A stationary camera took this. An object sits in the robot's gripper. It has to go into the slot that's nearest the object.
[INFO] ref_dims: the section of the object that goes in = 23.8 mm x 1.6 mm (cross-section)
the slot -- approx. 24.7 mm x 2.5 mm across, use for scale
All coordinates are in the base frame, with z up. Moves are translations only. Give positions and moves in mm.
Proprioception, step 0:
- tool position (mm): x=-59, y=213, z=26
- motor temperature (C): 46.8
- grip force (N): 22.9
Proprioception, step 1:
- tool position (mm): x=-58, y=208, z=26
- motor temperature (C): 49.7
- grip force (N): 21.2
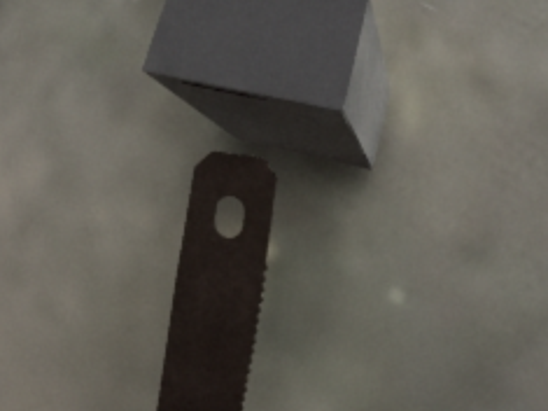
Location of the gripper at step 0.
x=-59, y=213, z=26
